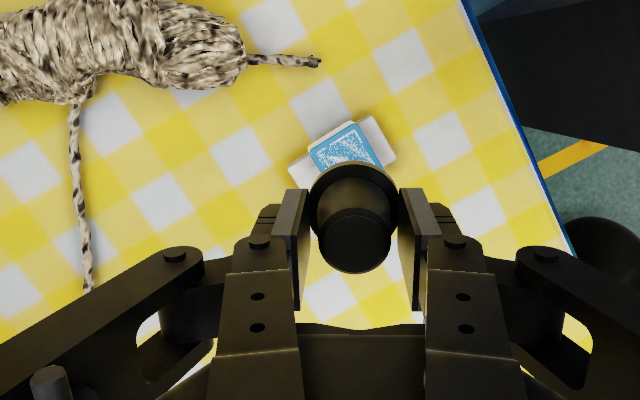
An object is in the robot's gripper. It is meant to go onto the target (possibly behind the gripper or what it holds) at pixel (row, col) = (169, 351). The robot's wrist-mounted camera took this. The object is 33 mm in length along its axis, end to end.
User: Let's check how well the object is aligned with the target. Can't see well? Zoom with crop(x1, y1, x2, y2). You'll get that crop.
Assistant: crop(150, 0, 450, 300)
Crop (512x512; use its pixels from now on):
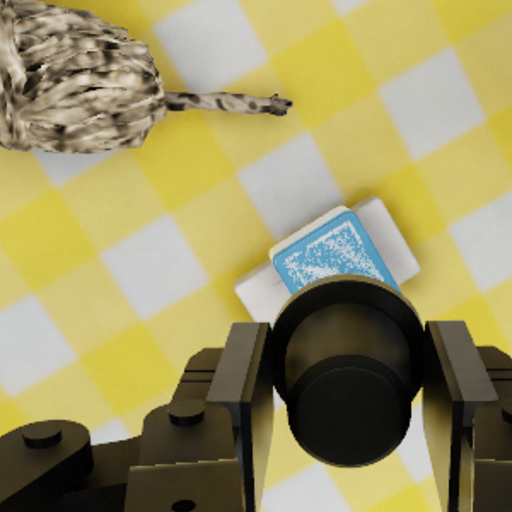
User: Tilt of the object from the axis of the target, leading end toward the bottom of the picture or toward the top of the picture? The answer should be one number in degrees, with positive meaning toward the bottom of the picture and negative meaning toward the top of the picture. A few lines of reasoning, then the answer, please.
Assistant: Leading end at [347, 347]
30 mm back along its center line: [349, 408]
If it were straight, that would be at [378, 395]
The difference has a component of 13.5 px toward the bottom of the picture
At about 5.75 px/mm, that's 13.5 / 5.75 = 2.3 mm
Its back end leans asin(2.3 / 30) = 4° that way, so its leading end points toward the top of the picture
Answer: -4
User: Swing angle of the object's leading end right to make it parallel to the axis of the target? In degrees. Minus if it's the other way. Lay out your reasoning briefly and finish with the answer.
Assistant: Leading end at [347, 347]
30 mm back along its center line: [349, 408]
If it were straight, that would be at [378, 395]
The difference has a component of 28.0 px left
At about 5.98 px/mm, that's 28.0 / 5.98 = 4.7 mm
Its back end leans asin(4.7 / 30) = 9° that way, so its leading end points right
Answer: -9
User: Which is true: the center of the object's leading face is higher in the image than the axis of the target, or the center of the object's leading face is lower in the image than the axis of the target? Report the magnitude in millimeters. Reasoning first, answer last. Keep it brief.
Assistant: Leading end at [347, 347], target at [344, 288]
Gap along the axis ≈ 106.9 mm
Pushed straight on, it lands at [291, 259]
Its miss has a component of 30.1 px toward the top of the picture
Scale that way ≈ 3.06 px/mm
Offset = 30.1 / 3.06 = 9.8 mm
Answer: higher, 9.8 mm
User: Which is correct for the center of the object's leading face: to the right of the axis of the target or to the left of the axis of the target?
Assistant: left
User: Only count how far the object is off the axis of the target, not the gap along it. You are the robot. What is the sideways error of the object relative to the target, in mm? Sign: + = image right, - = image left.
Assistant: -17.2 mm
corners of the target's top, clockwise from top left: [268, 259], [352, 206], [417, 317], [336, 367]
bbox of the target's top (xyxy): [268, 206, 417, 367]
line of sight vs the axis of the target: 15°
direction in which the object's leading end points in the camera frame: [0.05, -0.33, 0.94]
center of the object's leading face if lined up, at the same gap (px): [430, 391]
